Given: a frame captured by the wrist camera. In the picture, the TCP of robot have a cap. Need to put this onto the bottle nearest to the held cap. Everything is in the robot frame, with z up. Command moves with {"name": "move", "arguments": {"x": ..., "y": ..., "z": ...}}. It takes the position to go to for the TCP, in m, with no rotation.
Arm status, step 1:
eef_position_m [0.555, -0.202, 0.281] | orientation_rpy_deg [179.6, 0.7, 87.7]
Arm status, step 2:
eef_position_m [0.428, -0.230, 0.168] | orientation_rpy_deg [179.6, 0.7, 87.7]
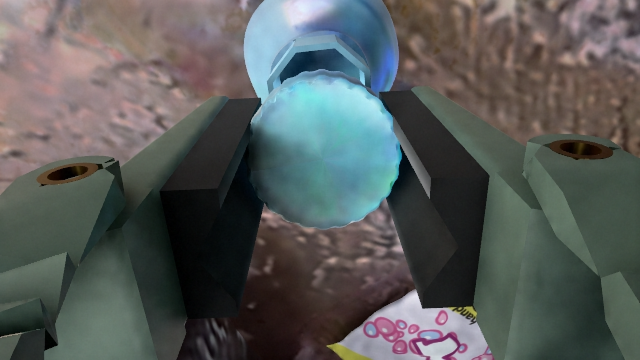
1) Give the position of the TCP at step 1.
[0.555, -0.202, 0.281]

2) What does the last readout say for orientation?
[179.6, 0.7, 87.7]
